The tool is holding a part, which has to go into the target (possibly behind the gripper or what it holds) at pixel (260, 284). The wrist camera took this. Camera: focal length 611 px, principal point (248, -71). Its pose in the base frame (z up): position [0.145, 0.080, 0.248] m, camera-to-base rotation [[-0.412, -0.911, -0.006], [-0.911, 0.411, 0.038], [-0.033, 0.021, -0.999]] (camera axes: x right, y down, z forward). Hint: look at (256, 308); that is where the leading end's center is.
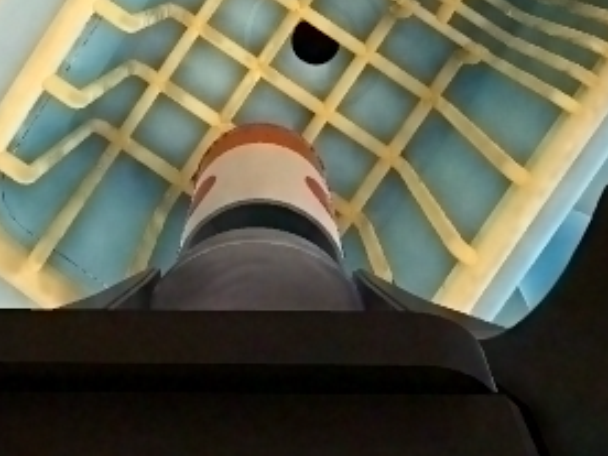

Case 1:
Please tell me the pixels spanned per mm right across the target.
4.0
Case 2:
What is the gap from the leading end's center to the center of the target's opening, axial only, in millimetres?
23.1 mm
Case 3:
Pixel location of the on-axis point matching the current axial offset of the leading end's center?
(259, 349)
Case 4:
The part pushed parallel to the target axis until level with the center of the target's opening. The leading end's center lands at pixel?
(257, 250)
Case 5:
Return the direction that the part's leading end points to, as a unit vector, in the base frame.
[0.21, -0.06, -0.98]
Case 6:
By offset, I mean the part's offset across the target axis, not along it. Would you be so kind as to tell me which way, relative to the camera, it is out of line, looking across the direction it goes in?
Toward the camera
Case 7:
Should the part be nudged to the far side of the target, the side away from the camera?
Yes
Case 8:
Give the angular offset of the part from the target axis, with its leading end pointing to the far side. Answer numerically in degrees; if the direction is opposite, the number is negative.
-12
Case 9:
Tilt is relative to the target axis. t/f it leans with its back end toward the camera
false
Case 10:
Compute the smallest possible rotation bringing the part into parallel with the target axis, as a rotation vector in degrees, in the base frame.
[4, 12, 0]
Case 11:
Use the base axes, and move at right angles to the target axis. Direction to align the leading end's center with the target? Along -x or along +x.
-x
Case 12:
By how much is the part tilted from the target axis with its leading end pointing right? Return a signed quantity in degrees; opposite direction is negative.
-2
